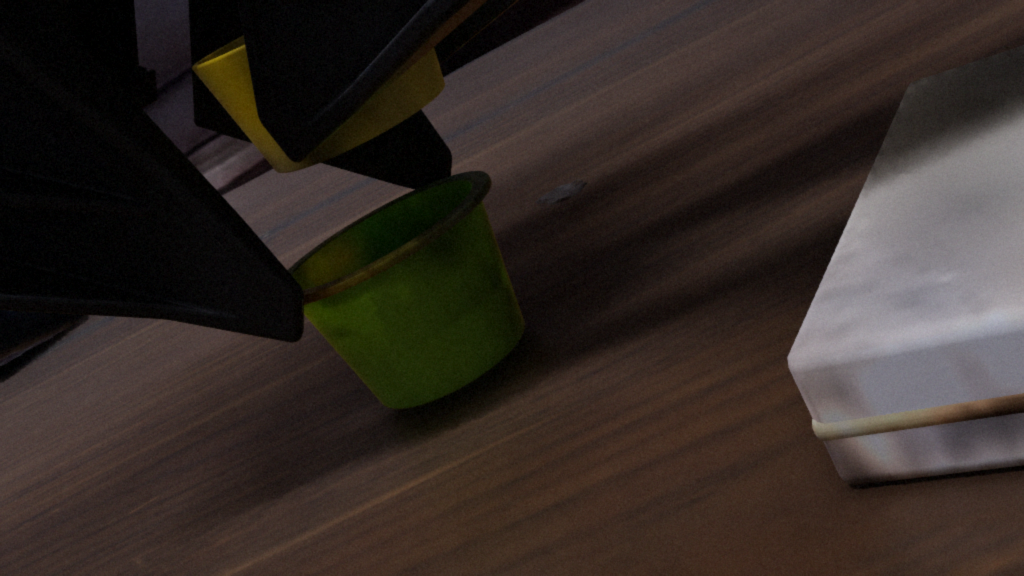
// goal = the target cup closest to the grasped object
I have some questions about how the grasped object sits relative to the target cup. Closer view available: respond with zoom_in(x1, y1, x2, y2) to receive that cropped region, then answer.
zoom_in(210, 10, 640, 440)
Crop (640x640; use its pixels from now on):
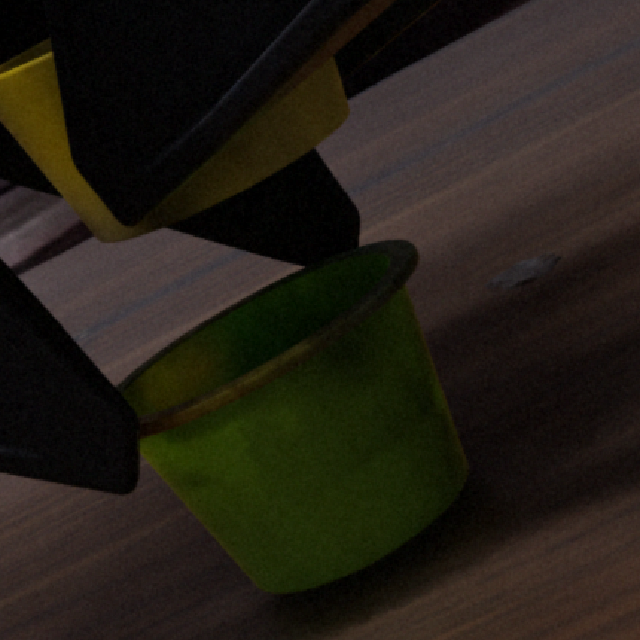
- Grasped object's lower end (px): [224, 174]
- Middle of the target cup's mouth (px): [250, 331]
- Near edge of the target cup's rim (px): [265, 361]
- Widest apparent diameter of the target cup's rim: 313 px
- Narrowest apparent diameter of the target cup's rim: 61 px
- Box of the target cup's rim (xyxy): [115, 252, 387, 415]
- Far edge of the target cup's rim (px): [238, 305]
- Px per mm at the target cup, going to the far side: 1.3
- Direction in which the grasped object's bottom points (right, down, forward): [0.43, 0.84, 0.34]
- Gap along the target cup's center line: 22.3 mm
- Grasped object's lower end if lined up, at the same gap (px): [176, 203]
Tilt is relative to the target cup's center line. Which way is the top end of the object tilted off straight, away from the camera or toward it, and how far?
Toward the camera, 3 degrees
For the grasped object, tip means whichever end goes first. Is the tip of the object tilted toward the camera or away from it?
away
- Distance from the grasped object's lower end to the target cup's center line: 8.9 mm
